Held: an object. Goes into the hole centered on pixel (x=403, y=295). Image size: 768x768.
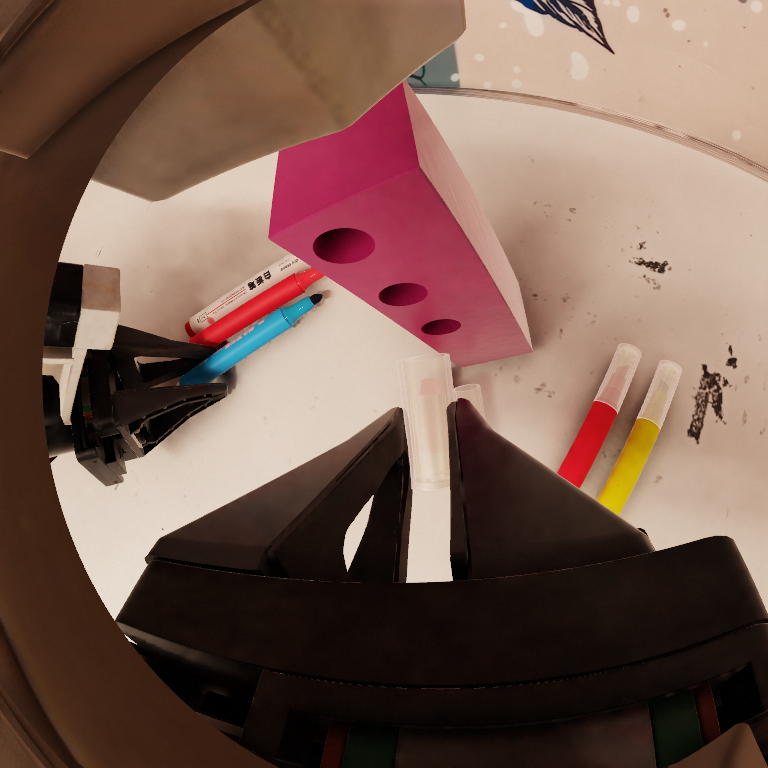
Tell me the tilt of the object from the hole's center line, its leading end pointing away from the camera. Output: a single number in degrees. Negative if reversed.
-12

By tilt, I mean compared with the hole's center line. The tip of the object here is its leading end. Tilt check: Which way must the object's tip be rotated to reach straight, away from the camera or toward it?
The tip must be rotated 12° away from the camera.

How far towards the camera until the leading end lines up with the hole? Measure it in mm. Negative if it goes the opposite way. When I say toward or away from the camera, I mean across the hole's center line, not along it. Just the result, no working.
-11.5

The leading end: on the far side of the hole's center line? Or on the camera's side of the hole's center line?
camera's side

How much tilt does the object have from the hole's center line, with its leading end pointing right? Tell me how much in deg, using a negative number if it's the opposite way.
-1
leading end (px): (422, 357)
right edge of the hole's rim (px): (427, 292)
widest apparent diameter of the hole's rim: 49 px
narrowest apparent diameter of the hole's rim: 23 px
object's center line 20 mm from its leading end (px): (431, 428)
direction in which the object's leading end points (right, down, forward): [-0.11, -0.99, 0.05]

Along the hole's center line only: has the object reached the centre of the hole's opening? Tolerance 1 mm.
no
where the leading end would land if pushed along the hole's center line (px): (413, 276)
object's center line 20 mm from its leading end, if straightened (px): (429, 428)
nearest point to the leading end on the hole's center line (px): (410, 370)
